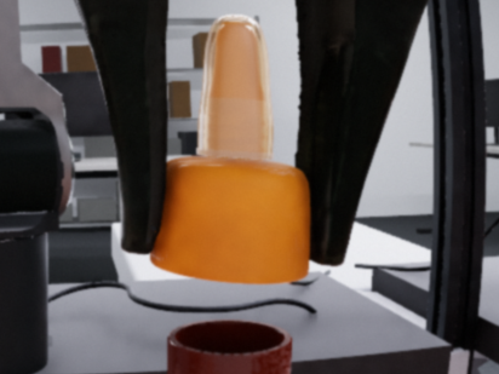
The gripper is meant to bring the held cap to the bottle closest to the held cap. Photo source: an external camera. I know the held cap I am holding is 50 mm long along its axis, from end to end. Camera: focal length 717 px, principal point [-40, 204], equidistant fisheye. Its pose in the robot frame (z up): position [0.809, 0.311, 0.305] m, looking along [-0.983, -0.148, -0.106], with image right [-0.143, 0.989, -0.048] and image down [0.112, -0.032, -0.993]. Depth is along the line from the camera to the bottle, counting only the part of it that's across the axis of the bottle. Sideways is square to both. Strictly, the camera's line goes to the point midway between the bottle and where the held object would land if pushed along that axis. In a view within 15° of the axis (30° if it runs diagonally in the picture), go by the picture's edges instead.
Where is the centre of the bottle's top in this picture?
[230, 335]
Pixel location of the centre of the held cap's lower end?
[228, 267]
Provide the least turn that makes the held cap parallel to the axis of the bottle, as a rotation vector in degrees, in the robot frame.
[5, 0, 0]
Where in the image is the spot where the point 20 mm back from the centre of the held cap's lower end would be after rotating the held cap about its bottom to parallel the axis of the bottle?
[228, 166]
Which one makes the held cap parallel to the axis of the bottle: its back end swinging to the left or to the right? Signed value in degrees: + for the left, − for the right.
5
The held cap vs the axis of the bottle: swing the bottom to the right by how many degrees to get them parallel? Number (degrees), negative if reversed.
5
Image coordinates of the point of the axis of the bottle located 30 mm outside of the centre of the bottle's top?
[232, 181]
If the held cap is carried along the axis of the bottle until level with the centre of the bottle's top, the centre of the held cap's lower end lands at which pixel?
[227, 328]
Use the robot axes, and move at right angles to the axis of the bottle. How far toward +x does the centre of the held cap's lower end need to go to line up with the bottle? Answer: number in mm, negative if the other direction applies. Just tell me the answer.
5.3
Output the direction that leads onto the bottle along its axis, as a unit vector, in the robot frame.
[0.00, 0.00, -1.00]
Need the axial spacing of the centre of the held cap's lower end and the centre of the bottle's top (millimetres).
12.6
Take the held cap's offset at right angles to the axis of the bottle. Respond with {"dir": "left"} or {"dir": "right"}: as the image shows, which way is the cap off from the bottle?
{"dir": "left"}
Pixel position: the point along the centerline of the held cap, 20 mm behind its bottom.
[236, 166]
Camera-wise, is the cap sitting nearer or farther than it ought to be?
farther
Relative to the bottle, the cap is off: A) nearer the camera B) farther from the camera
B
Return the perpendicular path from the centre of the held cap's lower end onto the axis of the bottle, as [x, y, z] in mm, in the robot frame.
[5.3, -0.6, 0.0]
